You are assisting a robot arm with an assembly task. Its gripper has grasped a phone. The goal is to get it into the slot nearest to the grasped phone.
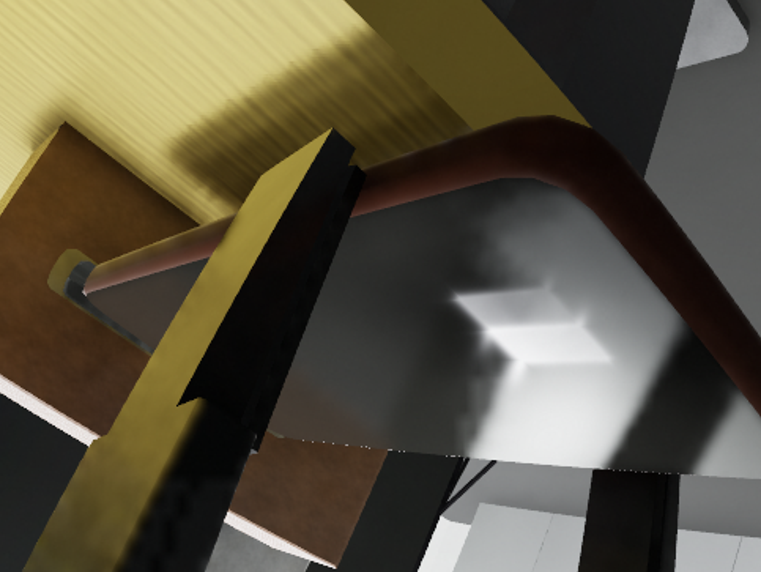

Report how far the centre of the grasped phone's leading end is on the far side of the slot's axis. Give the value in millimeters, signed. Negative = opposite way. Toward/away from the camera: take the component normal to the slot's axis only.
-3
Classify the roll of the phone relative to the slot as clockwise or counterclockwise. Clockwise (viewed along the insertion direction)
clockwise
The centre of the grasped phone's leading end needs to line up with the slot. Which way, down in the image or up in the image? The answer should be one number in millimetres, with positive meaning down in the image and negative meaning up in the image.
-3
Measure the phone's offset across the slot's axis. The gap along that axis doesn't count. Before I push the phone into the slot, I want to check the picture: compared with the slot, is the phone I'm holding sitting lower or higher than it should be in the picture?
lower
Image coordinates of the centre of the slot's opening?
[180, 348]
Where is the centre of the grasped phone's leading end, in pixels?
[189, 358]
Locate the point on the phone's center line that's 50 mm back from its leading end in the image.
[283, 354]
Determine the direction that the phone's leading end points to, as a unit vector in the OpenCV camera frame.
[-0.64, 0.07, 0.77]
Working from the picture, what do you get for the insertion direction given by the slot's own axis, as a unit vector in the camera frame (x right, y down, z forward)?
[-0.64, 0.07, 0.76]
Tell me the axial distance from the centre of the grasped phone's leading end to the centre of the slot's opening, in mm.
13 mm
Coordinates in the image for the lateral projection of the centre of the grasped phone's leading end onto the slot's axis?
[199, 347]
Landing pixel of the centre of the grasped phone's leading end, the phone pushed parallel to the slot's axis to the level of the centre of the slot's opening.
[170, 359]
